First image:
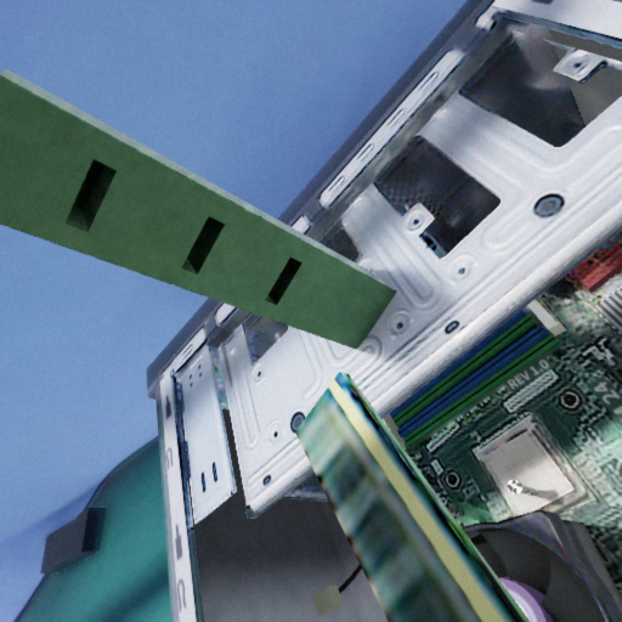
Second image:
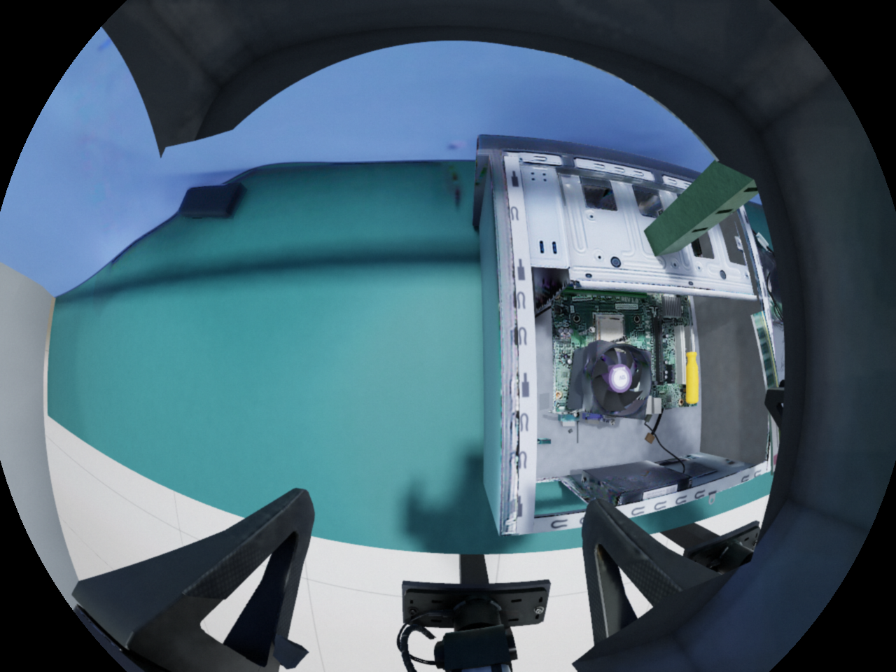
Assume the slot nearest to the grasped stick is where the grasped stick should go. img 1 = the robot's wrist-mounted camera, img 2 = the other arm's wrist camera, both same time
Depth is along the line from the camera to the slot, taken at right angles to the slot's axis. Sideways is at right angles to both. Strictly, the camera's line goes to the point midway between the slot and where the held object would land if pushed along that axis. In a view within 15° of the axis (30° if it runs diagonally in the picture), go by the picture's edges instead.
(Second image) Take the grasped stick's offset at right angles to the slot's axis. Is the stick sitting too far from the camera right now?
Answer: Yes
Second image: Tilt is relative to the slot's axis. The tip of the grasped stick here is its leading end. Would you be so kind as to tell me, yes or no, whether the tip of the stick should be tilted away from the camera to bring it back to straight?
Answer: No
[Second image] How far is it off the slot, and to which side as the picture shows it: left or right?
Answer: 4.3 mm to the left
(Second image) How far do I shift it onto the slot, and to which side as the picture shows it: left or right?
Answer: 4.3 mm to the right
